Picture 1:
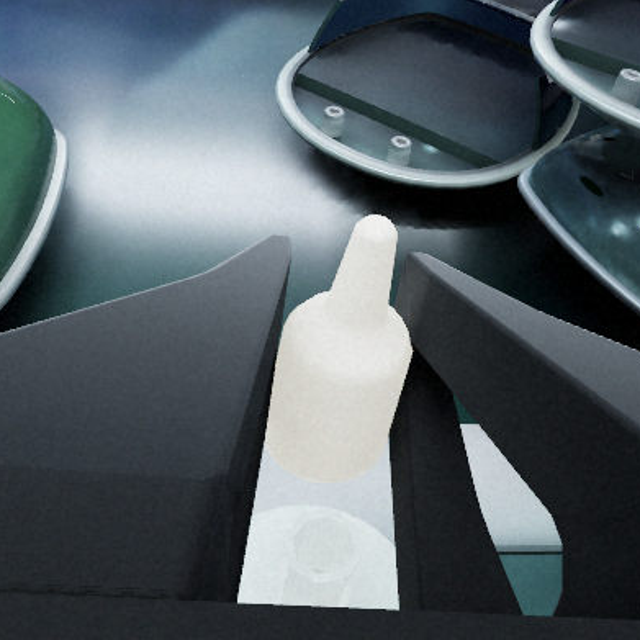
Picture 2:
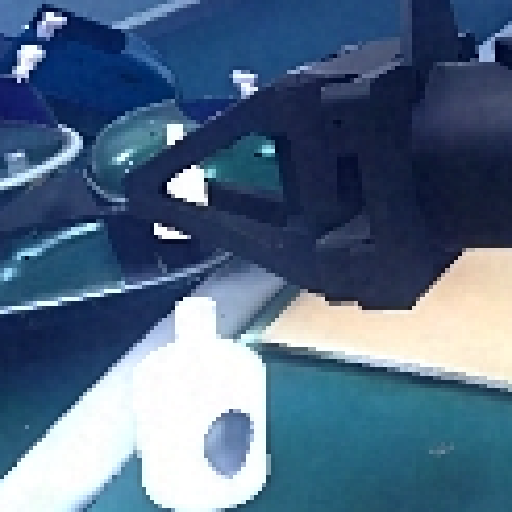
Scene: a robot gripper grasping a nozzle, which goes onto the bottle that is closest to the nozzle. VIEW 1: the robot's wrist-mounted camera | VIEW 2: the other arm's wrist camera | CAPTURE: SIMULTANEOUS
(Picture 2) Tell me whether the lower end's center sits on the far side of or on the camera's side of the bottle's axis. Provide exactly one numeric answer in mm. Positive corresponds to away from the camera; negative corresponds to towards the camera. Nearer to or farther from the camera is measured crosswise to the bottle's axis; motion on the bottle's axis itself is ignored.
-2.7
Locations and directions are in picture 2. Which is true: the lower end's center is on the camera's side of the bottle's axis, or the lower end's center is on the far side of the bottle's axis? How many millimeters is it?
Camera's side, 2.7 mm
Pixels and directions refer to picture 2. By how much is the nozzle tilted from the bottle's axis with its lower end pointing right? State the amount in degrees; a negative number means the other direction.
+1
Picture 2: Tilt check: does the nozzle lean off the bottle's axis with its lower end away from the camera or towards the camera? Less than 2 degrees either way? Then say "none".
none
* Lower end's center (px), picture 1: (325, 430)
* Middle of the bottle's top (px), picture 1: (323, 544)
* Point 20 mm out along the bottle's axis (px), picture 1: (340, 472)
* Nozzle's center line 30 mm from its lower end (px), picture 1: (360, 263)
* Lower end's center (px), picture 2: (182, 230)
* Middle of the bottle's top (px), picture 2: (194, 305)
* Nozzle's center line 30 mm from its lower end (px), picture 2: (173, 144)
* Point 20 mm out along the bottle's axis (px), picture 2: (190, 251)
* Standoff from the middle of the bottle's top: 28.9 mm
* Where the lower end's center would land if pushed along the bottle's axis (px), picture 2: (188, 308)
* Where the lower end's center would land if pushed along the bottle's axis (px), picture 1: (302, 540)
